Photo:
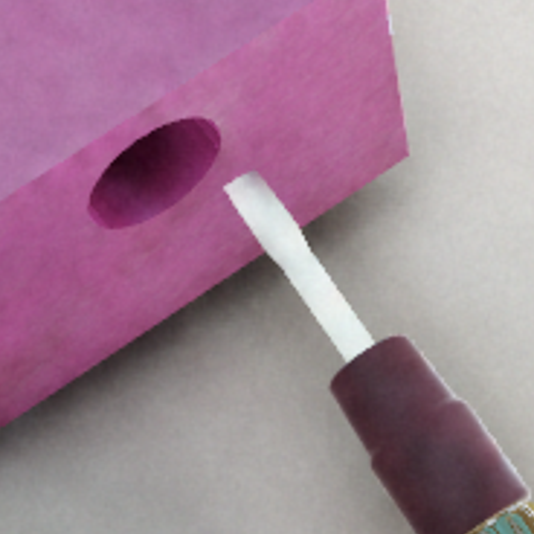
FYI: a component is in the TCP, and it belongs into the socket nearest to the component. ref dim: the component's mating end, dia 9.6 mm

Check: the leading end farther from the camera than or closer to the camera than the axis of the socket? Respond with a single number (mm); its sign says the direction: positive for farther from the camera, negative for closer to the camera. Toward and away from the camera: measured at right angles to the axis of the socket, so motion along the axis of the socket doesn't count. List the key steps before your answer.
Leading end at (239, 178), socket at (155, 173)
Gap along the axis ≈ 2.2 mm
Pushed straight in, it lands at (227, 162)
Its miss has a component of 34.9 px farther from the camera
Scale that way ≈ 4.85 px/mm
Offset = 34.9 / 4.85 = 7.2 mm
Answer: 7.2
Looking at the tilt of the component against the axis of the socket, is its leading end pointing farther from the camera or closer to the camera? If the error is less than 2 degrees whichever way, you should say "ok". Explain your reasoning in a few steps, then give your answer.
Leading end at (239, 178)
30 mm back along its center line: (412, 427)
If it were straight, that would be at (419, 404)
The difference has a component of 18.2 px farther from the camera
At about 3.7 px/mm, that's 18.2 / 3.7 = 4.9 mm
Its back end leans asin(4.9 / 30) = 9° that way, so its leading end points closer to the camera
Answer: Closer
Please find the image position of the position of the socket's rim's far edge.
(178, 201)
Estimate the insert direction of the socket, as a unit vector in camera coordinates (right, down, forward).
[-0.60, -0.70, 0.38]
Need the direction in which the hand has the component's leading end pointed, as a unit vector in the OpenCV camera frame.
[-0.57, -0.79, 0.23]
